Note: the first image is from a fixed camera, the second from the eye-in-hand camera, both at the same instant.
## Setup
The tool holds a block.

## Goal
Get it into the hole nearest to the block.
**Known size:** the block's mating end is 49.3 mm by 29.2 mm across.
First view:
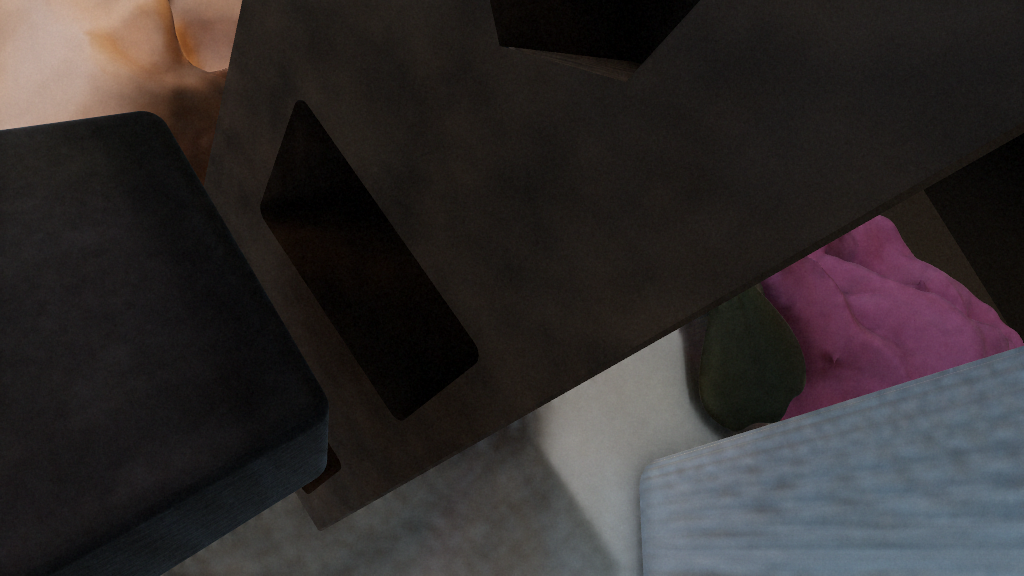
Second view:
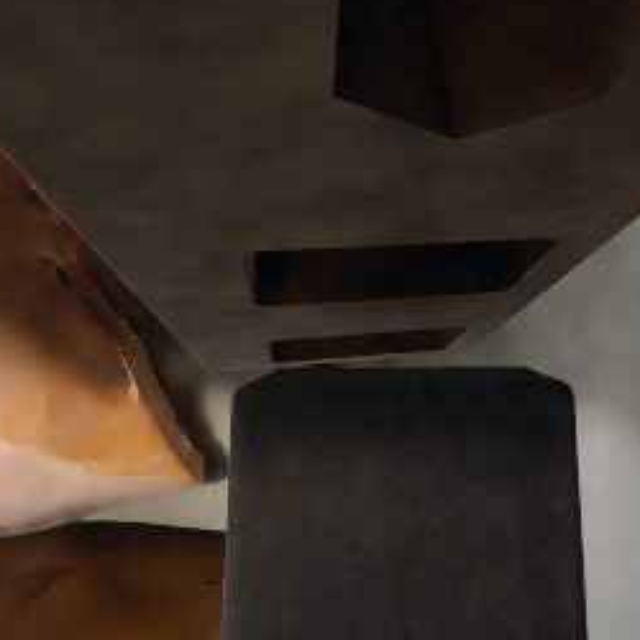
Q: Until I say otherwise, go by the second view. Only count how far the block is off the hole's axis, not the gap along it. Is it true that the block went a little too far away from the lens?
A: No
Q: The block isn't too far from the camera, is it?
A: No, it isn't.
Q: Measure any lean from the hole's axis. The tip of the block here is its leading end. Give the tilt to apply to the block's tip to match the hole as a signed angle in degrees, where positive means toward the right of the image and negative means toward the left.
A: -5.5°
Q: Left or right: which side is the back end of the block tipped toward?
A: Left
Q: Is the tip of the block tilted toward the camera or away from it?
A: toward
